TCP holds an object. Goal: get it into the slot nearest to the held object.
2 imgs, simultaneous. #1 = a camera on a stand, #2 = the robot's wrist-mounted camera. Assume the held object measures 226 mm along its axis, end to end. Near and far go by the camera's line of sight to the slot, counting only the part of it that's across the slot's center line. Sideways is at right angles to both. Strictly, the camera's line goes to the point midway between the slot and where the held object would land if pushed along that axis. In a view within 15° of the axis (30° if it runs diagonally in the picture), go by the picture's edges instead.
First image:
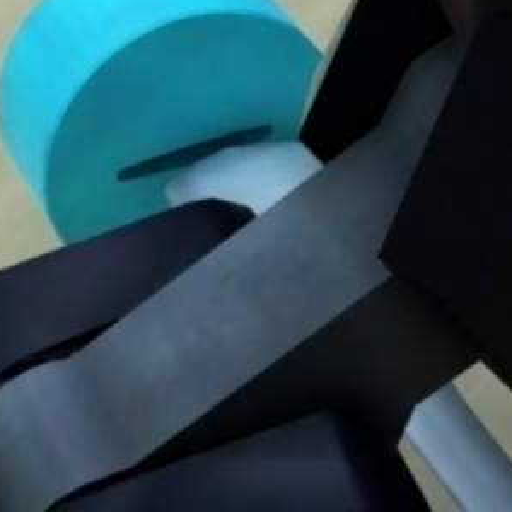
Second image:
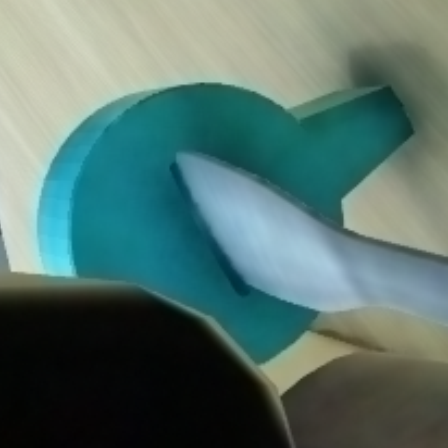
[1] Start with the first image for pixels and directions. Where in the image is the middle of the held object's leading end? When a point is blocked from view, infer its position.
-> (227, 152)
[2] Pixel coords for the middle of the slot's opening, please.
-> (195, 153)
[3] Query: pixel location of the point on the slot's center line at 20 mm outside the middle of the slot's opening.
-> (251, 228)
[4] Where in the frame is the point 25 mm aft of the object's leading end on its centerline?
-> (292, 244)
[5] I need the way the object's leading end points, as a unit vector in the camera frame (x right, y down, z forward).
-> [-0.29, -0.46, 0.84]
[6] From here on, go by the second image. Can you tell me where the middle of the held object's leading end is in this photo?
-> (202, 211)
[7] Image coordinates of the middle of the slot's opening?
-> (210, 229)
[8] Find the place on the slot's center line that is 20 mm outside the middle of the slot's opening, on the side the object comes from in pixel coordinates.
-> (257, 236)
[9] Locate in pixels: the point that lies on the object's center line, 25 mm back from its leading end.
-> (260, 228)
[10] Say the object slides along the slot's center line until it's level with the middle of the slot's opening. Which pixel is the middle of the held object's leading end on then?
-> (196, 210)
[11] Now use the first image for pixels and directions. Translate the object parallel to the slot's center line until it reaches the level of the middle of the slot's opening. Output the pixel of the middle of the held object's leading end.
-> (219, 142)
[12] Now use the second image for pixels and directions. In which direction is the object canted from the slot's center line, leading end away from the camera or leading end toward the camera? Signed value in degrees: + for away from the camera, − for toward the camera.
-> 0.3
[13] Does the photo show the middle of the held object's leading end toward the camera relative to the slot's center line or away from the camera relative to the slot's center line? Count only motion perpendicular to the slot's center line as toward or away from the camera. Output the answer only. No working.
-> toward
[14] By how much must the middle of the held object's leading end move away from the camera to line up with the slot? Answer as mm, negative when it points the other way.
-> 2.6
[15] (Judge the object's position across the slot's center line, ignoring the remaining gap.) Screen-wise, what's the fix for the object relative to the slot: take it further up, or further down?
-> Take it further down on the screen.
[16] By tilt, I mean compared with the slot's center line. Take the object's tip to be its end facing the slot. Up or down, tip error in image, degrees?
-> Up 3.3°
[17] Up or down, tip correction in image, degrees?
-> Down 3.3°
